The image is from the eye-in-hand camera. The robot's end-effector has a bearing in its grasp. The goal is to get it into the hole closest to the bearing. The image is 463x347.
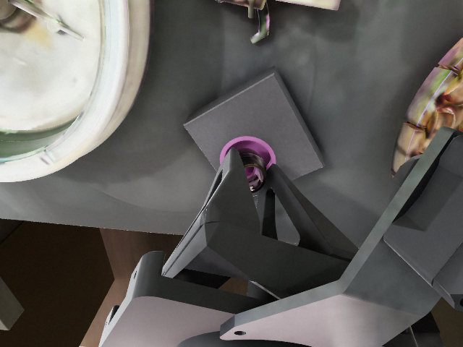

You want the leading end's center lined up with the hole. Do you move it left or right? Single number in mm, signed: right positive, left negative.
2
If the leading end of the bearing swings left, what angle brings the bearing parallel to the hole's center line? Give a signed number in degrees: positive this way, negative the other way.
-15
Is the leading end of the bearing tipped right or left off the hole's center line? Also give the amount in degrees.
left, 15 degrees
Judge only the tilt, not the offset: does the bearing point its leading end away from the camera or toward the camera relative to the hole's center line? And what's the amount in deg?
away, 12 degrees
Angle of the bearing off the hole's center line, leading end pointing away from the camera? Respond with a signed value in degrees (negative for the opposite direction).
12
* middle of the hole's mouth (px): (247, 161)
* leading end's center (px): (243, 167)
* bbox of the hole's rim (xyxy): [223, 140, 271, 181]
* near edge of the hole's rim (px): (250, 140)
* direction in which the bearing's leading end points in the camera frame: [-0.17, -0.37, 0.91]
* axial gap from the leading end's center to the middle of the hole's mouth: 6 mm
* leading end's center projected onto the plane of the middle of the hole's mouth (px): (244, 162)
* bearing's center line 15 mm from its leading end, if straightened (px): (241, 180)
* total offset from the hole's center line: 2 mm
